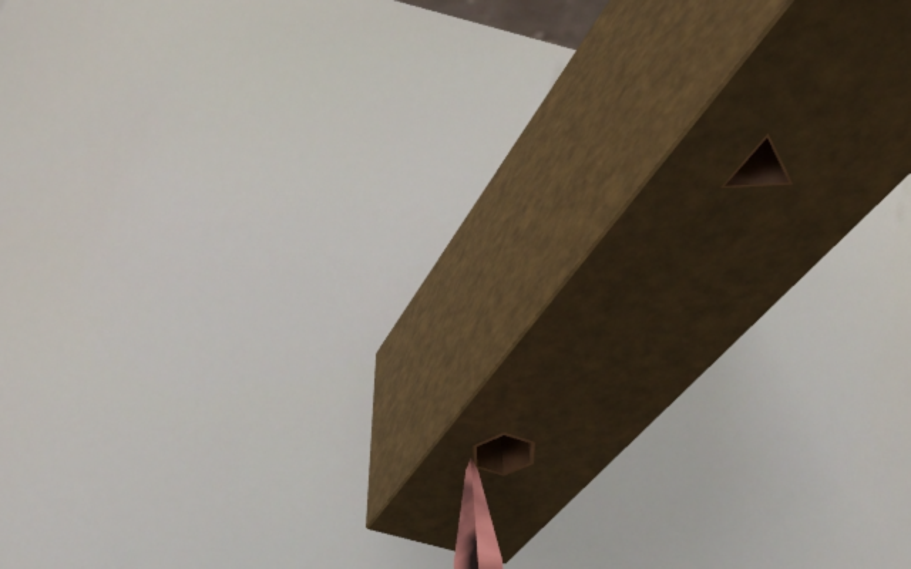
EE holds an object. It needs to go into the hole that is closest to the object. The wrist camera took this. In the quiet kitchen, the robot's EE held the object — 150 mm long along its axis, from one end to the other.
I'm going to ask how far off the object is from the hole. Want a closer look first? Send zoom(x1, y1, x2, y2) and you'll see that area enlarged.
zoom(320, 359, 530, 569)
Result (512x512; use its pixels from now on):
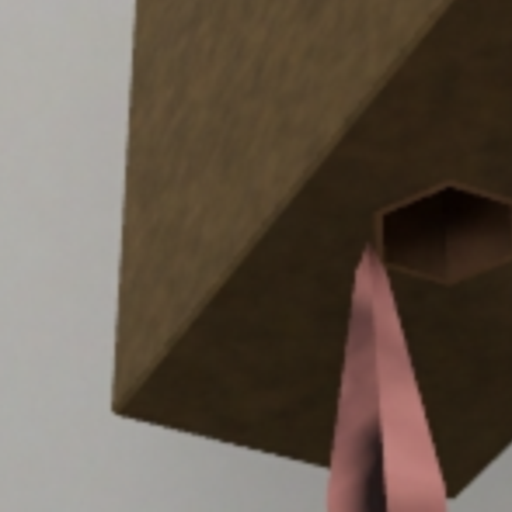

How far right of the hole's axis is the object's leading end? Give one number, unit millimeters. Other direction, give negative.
-4.9

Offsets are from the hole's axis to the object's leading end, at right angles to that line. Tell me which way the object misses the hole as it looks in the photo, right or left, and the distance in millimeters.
Left, 4.9 millimeters

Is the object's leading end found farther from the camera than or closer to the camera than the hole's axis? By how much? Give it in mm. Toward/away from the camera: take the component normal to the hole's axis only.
Closer, 2.3 mm

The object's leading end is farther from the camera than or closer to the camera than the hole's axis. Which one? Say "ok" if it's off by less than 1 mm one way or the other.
Closer

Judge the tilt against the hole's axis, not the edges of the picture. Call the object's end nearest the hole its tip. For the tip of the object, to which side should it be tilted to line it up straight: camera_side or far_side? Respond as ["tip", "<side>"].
["tip", "camera_side"]

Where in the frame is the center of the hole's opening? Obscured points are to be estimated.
[449, 234]

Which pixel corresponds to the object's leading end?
[368, 240]

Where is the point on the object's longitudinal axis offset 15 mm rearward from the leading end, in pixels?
[382, 440]

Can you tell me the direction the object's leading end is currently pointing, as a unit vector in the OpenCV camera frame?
[-0.04, -0.58, 0.82]

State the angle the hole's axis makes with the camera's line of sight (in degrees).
53.8 deg

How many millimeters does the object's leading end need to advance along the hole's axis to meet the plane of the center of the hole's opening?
1.8 mm

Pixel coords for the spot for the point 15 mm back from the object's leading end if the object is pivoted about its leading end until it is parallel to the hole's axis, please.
[377, 462]

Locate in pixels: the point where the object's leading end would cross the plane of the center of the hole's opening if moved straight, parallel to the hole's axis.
[367, 216]

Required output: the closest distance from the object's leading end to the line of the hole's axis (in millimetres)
5.4 mm
